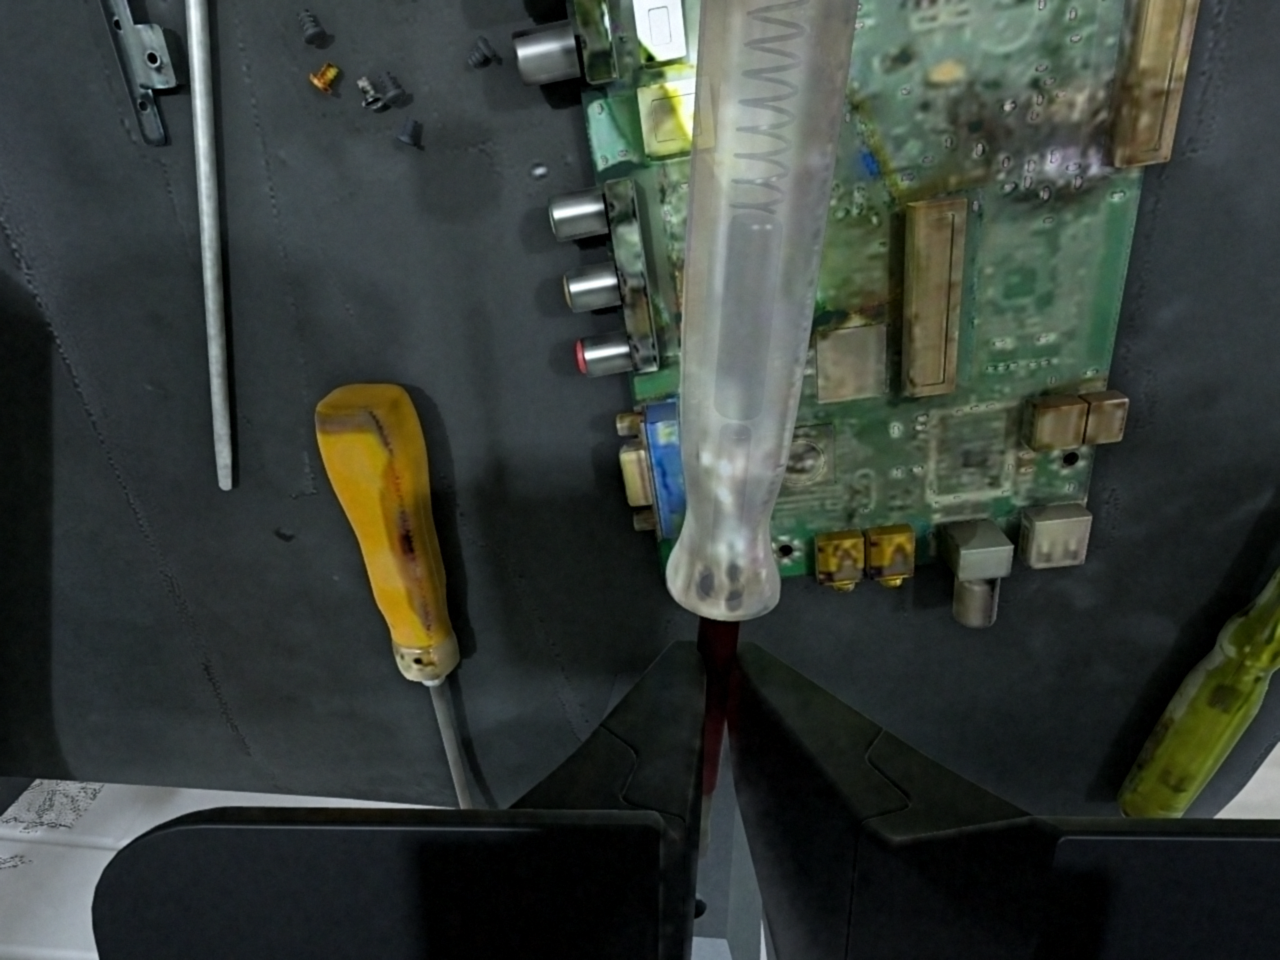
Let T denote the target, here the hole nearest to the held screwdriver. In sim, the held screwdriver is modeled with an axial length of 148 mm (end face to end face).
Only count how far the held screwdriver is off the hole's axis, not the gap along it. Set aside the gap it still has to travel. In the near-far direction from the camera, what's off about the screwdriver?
It's too near the camera.
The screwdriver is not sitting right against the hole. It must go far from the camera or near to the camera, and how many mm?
Far from the camera, by 0.8 mm.
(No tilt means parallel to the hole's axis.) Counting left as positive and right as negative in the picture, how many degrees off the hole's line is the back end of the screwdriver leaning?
-11°
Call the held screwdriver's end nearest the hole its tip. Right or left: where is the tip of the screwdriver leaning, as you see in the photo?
left
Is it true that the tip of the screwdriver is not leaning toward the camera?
Yes
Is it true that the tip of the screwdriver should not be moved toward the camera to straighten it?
No
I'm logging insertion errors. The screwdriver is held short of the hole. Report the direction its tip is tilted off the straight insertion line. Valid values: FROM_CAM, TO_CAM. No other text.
FROM_CAM
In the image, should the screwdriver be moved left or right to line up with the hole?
Left
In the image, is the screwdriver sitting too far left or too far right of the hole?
Right
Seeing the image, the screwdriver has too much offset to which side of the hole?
The right
